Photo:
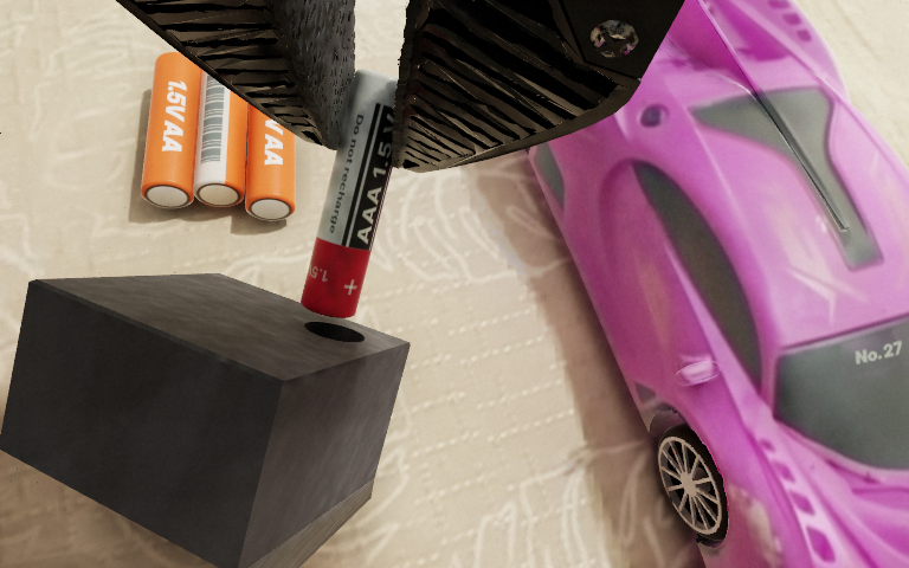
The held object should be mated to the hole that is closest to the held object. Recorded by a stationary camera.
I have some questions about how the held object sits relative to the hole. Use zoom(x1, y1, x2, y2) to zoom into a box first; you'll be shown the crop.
zoom(210, 100, 490, 380)
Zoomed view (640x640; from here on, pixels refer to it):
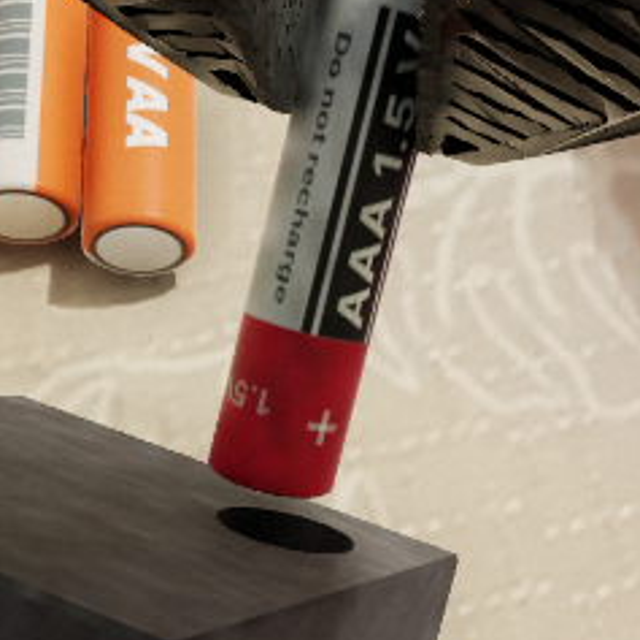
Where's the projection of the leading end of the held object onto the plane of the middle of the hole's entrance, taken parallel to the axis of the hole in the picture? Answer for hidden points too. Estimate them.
[255, 535]
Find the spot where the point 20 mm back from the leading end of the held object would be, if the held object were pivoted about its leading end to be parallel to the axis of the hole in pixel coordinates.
[326, 253]
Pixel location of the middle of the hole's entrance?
[285, 529]
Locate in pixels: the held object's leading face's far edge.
[270, 479]
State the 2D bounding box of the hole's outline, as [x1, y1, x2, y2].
[215, 507, 354, 554]
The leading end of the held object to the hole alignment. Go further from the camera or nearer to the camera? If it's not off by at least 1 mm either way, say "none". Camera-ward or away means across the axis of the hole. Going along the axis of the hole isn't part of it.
Further
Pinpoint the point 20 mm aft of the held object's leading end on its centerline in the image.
[325, 253]
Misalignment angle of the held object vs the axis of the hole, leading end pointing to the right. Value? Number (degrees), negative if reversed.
0
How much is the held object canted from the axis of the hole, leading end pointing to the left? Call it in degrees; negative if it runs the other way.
0
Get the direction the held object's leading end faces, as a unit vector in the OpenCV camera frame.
[-0.26, 0.95, 0.15]
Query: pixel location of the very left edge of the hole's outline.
[215, 513]
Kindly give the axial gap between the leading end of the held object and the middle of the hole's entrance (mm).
3.7 mm
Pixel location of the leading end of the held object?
[266, 493]
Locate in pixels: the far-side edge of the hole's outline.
[289, 513]
